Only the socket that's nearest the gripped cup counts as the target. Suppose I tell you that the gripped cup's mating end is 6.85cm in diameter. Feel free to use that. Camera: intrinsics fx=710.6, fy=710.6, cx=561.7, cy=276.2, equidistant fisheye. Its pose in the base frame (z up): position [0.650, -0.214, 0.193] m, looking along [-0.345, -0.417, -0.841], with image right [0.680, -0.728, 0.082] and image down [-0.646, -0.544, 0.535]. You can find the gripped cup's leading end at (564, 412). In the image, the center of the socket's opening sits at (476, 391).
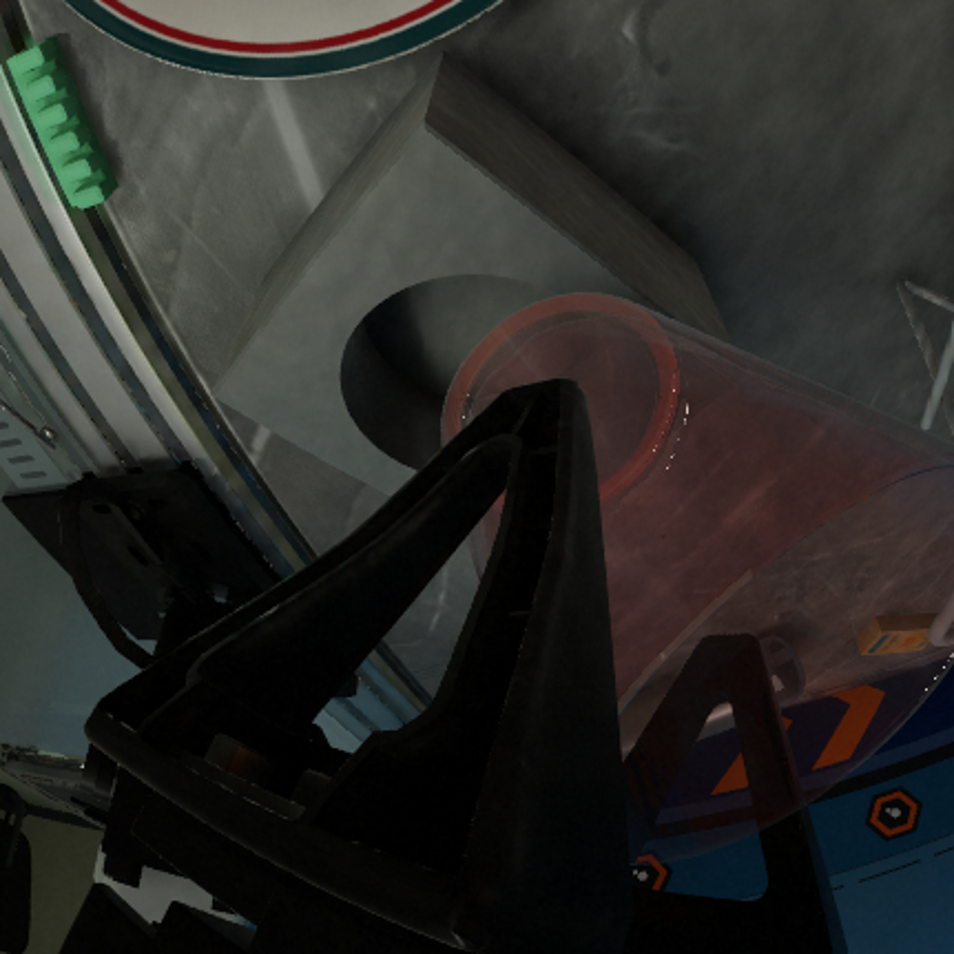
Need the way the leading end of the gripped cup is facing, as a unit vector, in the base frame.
[-0.38, 0.08, -0.92]
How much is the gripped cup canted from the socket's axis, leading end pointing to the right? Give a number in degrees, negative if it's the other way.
-18
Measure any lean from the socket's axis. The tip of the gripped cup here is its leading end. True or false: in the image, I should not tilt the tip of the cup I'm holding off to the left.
True
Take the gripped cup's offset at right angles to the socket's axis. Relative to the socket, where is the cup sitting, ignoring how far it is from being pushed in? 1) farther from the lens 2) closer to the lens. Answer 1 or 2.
2
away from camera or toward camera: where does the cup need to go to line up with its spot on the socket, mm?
away from camera, 3 mm
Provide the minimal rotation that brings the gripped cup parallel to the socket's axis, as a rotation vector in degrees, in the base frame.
[-5, -22, 0]
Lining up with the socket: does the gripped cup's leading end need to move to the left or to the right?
left
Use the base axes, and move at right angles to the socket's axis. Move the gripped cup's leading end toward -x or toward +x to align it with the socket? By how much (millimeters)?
17 mm -x
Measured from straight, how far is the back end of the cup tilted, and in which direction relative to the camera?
13°, toward the camera
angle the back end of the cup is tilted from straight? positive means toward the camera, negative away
+13°
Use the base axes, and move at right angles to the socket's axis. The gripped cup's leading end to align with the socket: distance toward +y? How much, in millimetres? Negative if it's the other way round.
13
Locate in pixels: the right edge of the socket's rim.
(613, 384)
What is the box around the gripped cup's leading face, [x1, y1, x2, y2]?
[439, 290, 675, 517]
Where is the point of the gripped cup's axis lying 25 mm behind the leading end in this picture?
(612, 466)
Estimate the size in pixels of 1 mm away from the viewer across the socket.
3.0
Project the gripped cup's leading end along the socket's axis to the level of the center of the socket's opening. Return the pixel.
(560, 378)
